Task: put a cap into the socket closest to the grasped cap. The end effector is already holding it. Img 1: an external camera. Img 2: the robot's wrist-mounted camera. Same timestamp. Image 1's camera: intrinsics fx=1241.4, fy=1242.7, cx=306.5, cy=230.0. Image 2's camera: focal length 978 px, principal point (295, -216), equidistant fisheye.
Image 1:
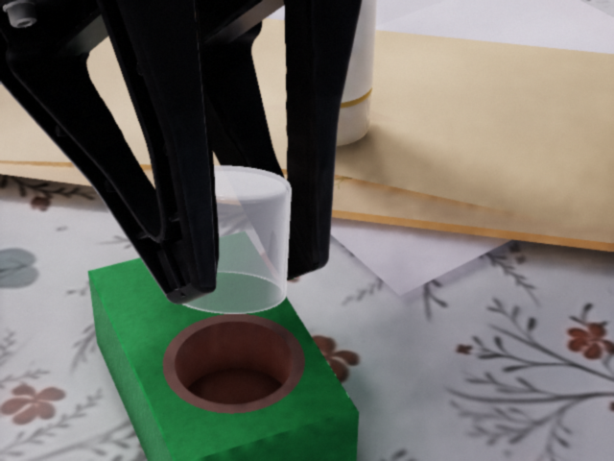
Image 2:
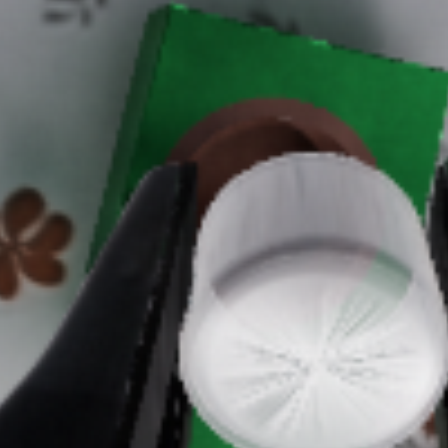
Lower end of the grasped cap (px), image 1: (226, 291)
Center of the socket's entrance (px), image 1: (233, 361)
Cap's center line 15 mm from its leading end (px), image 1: (230, 226)
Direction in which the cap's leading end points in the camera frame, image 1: [-0.07, 0.95, 0.31]
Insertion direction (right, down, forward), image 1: [-0.01, 0.79, 0.62]
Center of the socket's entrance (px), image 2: (271, 215)
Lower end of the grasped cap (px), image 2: (311, 256)
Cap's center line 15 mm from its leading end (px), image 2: (314, 315)
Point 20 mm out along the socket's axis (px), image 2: (314, 238)
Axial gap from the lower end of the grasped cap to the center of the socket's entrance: 19 mm
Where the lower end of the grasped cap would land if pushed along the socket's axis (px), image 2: (270, 231)
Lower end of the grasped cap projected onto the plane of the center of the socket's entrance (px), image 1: (229, 355)
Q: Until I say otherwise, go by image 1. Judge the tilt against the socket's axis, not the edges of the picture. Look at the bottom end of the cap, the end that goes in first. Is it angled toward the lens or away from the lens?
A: toward
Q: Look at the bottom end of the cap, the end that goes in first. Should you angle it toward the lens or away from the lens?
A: away
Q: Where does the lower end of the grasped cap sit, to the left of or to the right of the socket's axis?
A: Left
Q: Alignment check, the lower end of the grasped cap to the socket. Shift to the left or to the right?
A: Right
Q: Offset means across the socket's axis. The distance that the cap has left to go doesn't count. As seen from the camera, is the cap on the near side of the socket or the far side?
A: far
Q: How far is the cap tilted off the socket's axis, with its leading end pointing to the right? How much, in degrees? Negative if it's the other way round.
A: -5
